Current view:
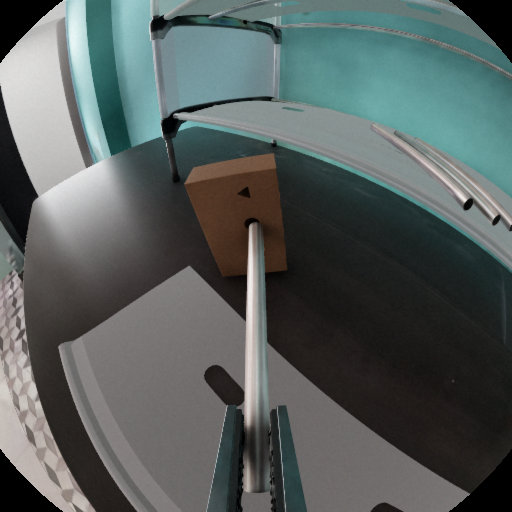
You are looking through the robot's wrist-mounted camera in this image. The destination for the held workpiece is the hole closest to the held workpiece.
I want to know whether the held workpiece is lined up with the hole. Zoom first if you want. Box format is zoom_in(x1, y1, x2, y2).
zoom_in(200, 190, 300, 290)
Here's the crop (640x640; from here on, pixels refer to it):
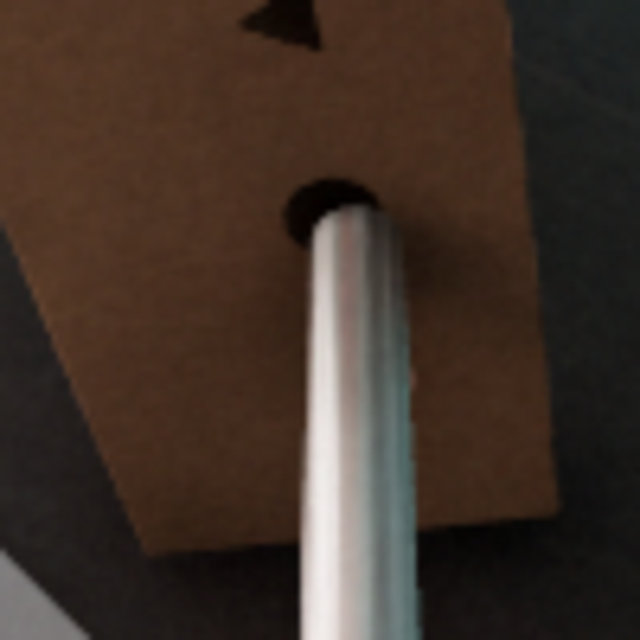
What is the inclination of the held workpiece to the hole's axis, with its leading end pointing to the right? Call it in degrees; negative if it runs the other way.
-0.4
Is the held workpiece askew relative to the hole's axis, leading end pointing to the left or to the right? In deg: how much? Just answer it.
Left, 0.4°
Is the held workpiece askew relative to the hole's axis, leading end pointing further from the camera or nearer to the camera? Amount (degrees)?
Further, 1.0°
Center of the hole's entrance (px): (333, 217)
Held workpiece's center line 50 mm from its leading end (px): (359, 546)
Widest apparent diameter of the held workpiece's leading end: 90 px
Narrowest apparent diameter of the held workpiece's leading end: 70 px
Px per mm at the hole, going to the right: 7.9
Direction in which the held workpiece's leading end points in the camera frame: [0.00, -0.72, 0.70]
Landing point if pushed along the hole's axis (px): (357, 235)
